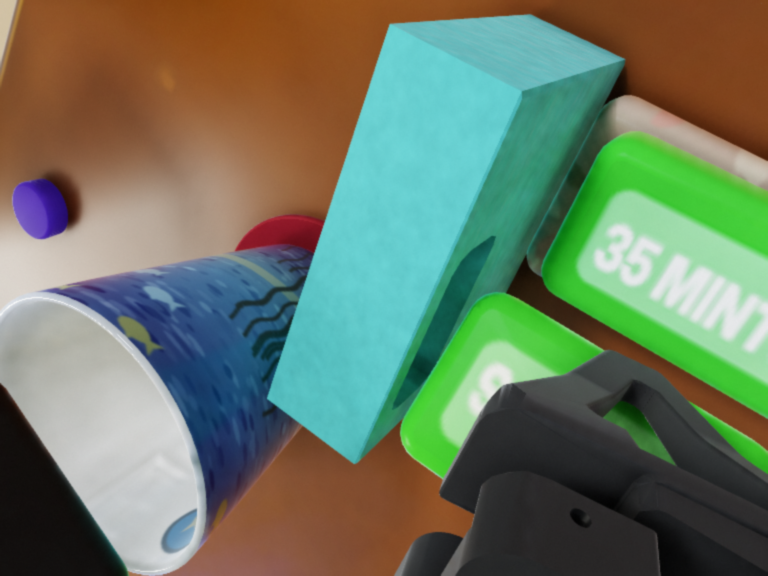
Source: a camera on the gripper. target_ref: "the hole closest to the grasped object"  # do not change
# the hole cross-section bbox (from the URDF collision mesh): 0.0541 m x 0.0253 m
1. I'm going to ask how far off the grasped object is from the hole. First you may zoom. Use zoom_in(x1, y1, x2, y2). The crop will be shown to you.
zoom_in(220, 150, 580, 510)
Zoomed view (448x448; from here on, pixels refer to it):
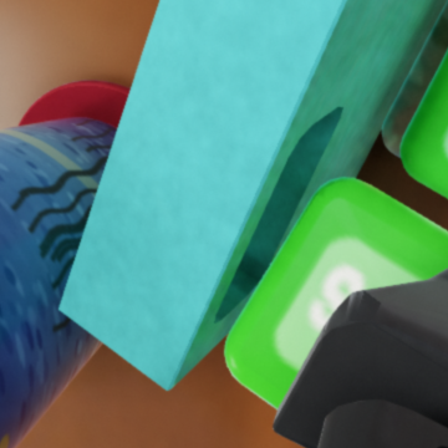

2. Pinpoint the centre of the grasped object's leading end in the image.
(276, 263)

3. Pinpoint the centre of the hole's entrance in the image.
(277, 218)

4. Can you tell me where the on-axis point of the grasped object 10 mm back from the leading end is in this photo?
(316, 289)

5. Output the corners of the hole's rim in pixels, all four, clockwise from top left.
(299, 133), (349, 98), (260, 283), (207, 333)

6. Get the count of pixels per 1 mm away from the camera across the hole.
0.9

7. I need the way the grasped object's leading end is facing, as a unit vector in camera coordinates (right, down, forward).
[-0.80, -0.51, 0.30]

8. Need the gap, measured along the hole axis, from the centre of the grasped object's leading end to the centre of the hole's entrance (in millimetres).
5.2 mm

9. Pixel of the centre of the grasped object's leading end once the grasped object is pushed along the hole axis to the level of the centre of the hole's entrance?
(256, 250)

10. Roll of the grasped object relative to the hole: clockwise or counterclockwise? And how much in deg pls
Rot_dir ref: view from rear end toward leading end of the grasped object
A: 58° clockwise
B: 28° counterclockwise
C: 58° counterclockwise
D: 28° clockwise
D

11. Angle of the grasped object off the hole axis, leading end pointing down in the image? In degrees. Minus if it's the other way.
0

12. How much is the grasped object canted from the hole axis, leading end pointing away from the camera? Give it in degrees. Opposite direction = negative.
0

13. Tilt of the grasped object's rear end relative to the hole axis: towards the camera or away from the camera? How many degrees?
0°

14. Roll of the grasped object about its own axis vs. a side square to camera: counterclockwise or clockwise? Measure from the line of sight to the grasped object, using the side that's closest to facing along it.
Counterclockwise
